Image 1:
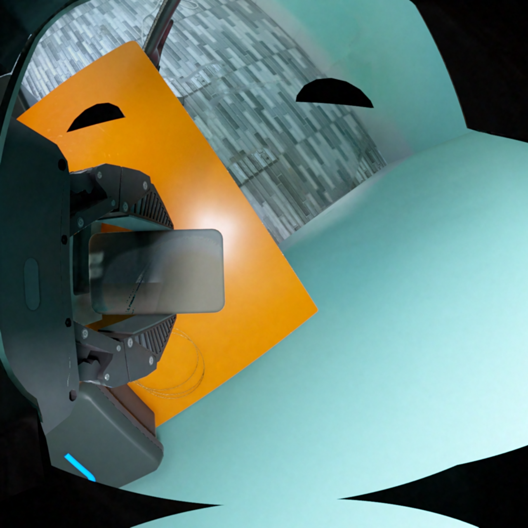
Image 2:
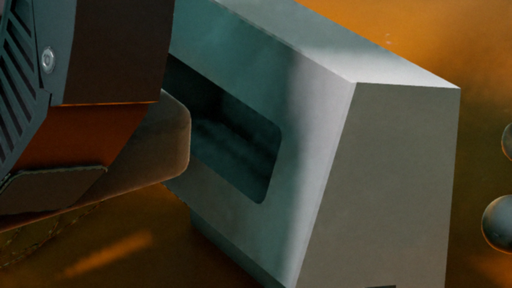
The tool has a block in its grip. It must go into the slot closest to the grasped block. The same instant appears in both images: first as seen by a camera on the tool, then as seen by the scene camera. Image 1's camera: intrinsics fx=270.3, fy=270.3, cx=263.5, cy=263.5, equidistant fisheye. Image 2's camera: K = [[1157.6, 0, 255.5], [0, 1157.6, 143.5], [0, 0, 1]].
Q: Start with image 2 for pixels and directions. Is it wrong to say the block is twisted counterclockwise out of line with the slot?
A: Yes
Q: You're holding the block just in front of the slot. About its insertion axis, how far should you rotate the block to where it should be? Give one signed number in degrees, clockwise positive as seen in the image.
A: -3°
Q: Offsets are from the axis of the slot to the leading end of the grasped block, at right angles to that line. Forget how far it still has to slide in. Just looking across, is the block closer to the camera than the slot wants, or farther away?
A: farther away
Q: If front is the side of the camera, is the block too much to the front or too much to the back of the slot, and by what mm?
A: Too much to the back, 14.0 mm.
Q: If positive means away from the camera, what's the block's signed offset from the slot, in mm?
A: +14.0 mm
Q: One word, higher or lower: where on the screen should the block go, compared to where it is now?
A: lower
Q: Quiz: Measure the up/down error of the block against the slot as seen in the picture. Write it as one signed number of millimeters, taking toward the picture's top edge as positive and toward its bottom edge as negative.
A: +6.3 mm
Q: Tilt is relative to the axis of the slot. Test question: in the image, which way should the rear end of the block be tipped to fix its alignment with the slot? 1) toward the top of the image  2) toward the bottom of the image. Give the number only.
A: 1
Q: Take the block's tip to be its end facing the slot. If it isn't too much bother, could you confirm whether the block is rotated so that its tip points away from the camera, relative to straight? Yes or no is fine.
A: No
